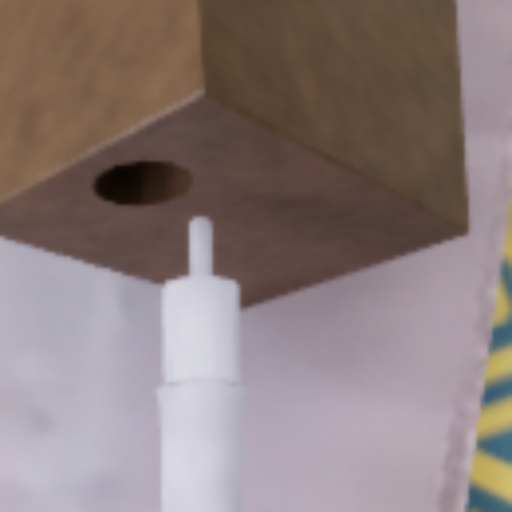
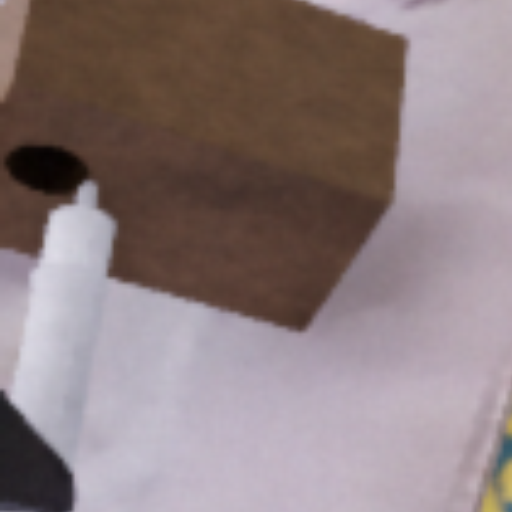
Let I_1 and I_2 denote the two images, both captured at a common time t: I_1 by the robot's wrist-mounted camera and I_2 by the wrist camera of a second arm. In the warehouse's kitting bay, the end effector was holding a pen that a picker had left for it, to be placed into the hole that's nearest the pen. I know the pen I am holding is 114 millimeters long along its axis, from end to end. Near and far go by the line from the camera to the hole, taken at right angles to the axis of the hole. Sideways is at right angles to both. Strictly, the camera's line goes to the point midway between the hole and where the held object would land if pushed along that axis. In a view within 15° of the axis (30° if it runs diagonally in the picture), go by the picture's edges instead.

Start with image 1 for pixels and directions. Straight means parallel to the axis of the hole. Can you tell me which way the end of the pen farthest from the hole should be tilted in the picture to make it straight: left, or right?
Right

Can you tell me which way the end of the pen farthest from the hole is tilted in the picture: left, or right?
Left

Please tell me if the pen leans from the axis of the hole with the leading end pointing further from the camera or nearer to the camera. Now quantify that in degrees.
Nearer, 5 degrees

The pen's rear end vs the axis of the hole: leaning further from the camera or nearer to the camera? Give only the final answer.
Further

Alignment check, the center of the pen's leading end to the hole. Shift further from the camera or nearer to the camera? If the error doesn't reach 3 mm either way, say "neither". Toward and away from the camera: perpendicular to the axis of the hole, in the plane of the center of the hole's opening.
neither

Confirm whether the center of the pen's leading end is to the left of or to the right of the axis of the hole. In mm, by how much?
Right, 7 mm

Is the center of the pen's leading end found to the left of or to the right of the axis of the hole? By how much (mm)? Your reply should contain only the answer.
Right, 7 mm
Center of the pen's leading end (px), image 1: [200, 216]
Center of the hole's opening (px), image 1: [143, 184]
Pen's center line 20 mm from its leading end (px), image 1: [201, 380]
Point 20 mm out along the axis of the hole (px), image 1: [154, 347]
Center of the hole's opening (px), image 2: [47, 169]
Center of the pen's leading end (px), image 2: [90, 183]
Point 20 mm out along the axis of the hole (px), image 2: [30, 256]
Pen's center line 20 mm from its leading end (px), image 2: [72, 277]
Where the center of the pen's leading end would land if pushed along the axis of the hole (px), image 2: [93, 167]
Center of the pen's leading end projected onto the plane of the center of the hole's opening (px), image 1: [198, 186]
